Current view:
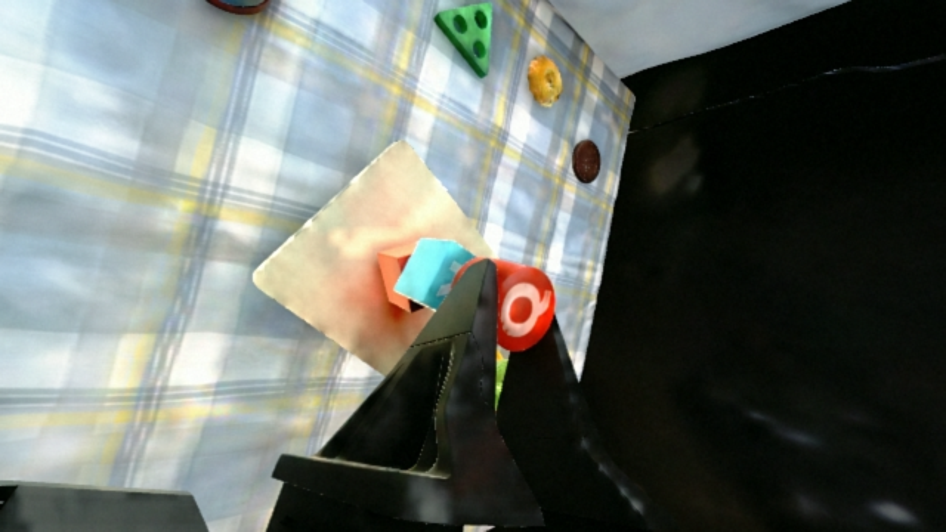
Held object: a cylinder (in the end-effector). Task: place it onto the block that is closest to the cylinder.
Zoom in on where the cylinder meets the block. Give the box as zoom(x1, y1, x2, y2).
zoom(370, 200, 570, 400)
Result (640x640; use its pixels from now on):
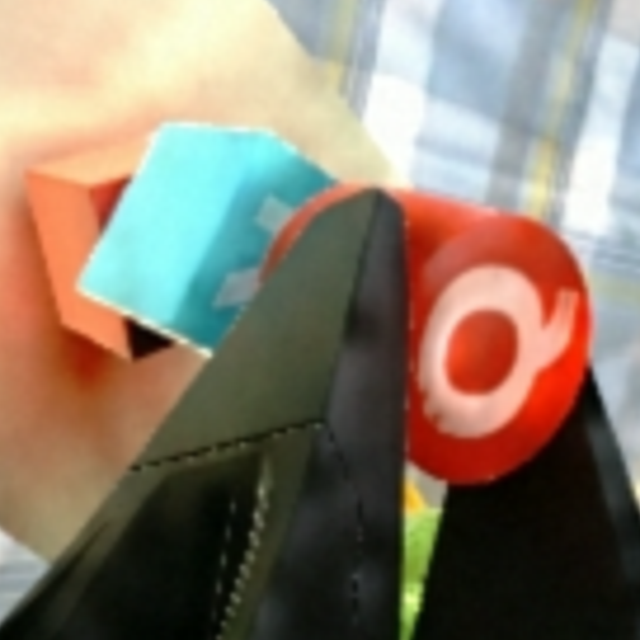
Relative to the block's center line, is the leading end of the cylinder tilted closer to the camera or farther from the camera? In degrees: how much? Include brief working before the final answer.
If it were straight, the cylinder would be seen about 39° from end-on
It's seen about 37° from end-on
Its tail end leans 39 - 37 = 2° closer to the camera, so its leading end points farther from the camera
Final answer: 2° farther
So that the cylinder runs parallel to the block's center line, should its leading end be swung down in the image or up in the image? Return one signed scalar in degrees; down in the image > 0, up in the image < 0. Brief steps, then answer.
Leading end at (351, 295)
20 mm back along its center line: (448, 333)
If it were straight, that would be at (454, 325)
The difference has a component of 9.2 px down in the image
At about 8.6 px/mm, that's 9.2 / 8.6 = 1.1 mm
Its tail end leans asin(1.1 / 20) = 3° that way, so its leading end points up in the image
Final answer: 3
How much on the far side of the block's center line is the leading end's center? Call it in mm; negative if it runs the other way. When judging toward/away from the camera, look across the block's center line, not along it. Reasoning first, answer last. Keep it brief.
Leading end at (351, 295), block at (295, 274)
Gap along the axis ≈ 8.0 mm
Pushed straight on, it lands at (317, 284)
Its miss has a component of 23.3 px farther from the camera
Scale that way ≈ 5.86 px/mm
Offset = 23.3 / 5.86 = 4.0 mm
Final answer: 4.0
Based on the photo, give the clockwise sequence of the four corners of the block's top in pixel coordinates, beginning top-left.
(266, 127), (409, 226), (323, 410), (163, 330)
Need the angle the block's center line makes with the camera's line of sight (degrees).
35
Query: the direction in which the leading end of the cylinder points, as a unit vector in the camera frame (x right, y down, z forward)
[-0.55, -0.16, 0.82]
